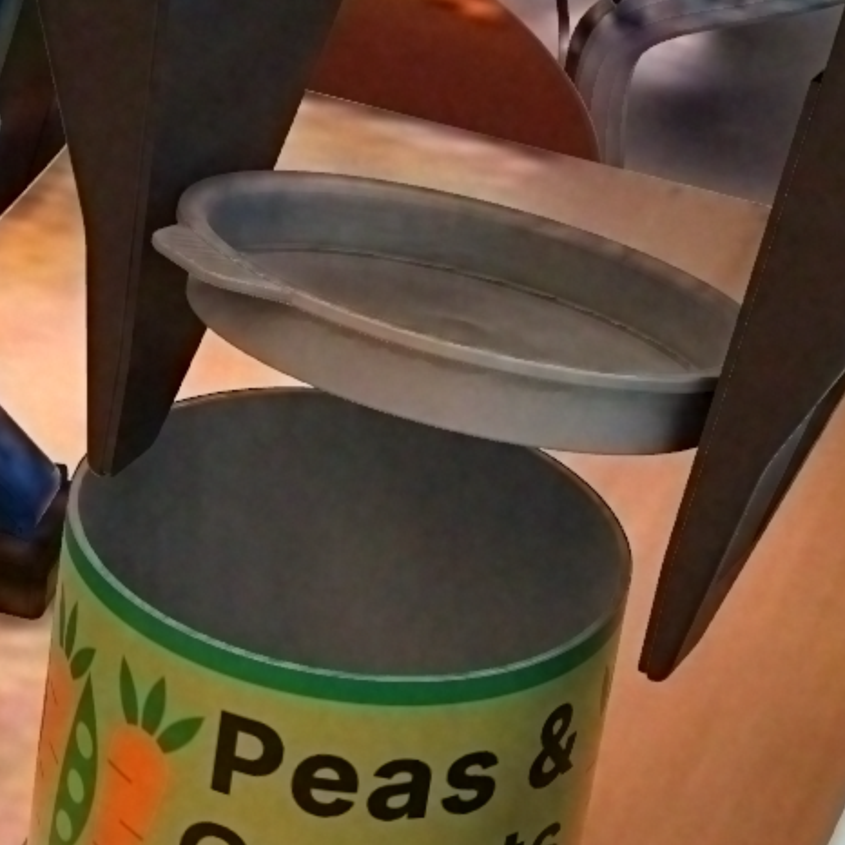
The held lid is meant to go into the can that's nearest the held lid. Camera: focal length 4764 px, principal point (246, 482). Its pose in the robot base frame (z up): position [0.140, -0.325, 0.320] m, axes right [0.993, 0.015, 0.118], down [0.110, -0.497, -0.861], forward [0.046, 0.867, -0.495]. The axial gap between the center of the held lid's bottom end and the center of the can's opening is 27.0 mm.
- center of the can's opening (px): (350, 526)
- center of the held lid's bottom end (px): (454, 354)
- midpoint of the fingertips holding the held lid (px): (381, 552)
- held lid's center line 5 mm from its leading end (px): (465, 311)
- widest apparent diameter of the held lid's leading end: 554 px
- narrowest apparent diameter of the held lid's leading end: 144 px
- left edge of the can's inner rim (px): (79, 484)
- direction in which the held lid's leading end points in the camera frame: [-0.23, 0.93, 0.29]
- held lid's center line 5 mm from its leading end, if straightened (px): (461, 313)
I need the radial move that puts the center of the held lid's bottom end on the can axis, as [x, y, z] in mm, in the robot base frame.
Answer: [-7.7, 7.7, 0.0]
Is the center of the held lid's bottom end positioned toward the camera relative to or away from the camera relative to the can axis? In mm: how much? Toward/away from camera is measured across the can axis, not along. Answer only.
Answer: 7.0 mm toward
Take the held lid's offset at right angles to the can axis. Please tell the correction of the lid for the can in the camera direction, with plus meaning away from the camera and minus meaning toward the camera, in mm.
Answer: +7.0 mm
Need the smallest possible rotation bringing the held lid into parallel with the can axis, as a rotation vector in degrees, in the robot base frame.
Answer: [12, -7, 0]
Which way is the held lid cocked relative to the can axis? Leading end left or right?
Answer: left
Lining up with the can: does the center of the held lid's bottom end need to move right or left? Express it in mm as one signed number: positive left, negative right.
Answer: 8.3
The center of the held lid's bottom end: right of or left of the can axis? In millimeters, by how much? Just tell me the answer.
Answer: 8.3 mm right
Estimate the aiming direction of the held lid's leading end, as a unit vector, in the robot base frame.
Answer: [-0.11, -0.21, -0.97]
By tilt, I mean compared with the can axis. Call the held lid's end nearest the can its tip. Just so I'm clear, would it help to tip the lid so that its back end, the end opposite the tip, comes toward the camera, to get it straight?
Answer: Yes
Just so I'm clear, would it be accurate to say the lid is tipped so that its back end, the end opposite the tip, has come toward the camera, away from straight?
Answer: No
